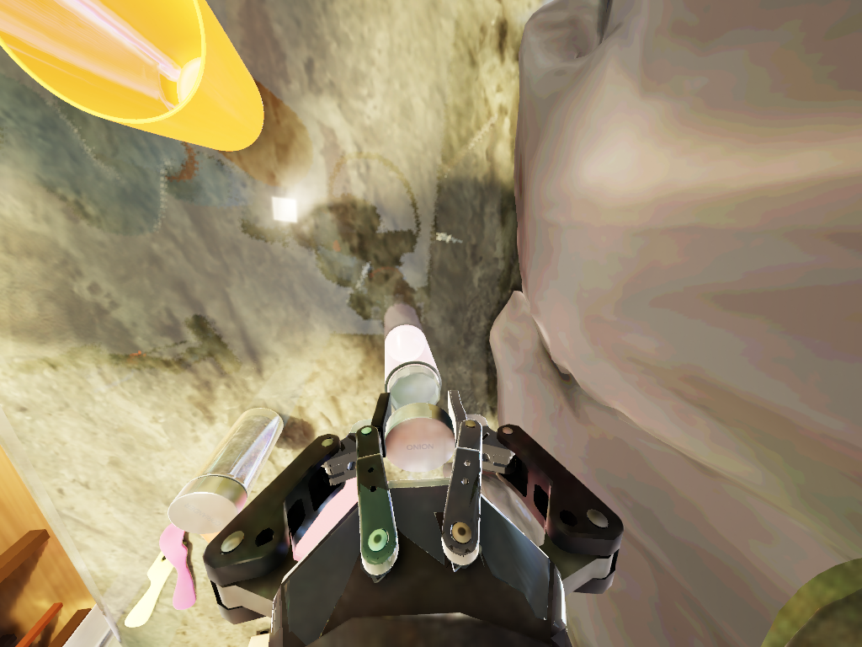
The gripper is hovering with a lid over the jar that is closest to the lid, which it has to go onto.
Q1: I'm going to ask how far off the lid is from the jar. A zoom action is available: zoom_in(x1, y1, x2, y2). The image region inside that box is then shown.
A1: zoom_in(360, 350, 480, 470)
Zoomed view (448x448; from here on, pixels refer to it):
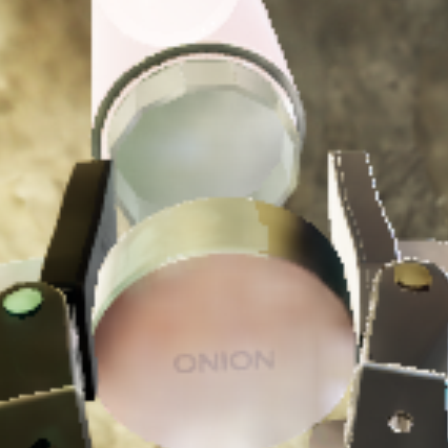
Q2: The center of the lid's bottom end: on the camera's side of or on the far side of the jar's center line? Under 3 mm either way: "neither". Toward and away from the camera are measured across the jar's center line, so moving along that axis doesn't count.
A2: Far side
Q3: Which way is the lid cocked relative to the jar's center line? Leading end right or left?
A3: Right
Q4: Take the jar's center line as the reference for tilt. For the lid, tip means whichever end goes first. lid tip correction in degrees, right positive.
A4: -7
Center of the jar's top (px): x=206, y=168
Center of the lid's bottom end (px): x=222, y=300
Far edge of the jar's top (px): x=220, y=245
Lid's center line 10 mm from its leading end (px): x=223, y=346
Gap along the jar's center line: 24.0 mm
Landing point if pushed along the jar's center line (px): x=206, y=210
